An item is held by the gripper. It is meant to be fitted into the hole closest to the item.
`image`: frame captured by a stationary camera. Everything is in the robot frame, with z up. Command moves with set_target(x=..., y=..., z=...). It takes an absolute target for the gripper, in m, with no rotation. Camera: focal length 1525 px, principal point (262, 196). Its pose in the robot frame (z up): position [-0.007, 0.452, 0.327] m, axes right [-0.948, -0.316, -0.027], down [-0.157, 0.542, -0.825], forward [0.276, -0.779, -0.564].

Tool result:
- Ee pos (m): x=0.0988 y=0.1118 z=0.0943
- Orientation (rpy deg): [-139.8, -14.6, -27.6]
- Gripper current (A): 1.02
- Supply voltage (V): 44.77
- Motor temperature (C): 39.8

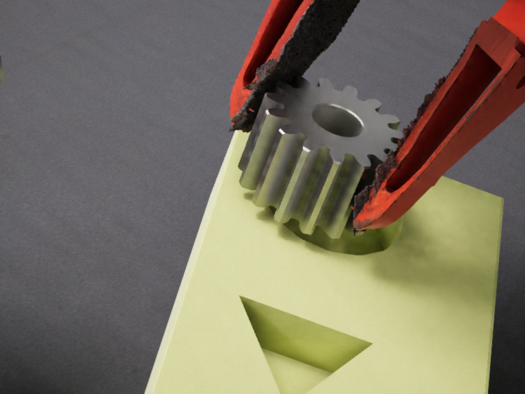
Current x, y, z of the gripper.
x=0.0988 y=0.1118 z=0.0943
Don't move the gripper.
set_target(x=0.0988, y=0.1118, z=0.0943)
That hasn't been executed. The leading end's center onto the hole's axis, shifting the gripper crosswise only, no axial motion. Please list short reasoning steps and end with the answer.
Now at x=0.0988 y=0.1118 z=0.0943
Move by x=-0.0070 y=-0.0047 z=-0.0026
x: 0.0988 - 0.0070 = 0.0918
y: 0.1118 - 0.0047 = 0.1071
z: 0.0943 - 0.0026 = 0.0917
Final answer: set_target(x=0.0918, y=0.1071, z=0.0917)
